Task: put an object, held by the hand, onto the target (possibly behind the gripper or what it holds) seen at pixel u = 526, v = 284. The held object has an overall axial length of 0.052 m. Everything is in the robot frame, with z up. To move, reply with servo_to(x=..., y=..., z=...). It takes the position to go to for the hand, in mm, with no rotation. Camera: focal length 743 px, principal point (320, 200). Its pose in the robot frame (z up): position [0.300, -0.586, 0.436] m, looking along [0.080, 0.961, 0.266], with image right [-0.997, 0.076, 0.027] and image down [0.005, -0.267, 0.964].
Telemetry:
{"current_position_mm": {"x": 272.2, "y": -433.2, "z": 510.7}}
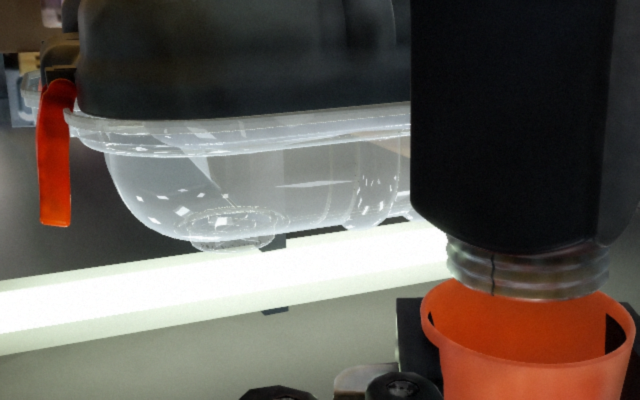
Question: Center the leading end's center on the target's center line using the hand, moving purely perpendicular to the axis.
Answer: servo_to(x=271.6, y=-430.1, z=510.7)
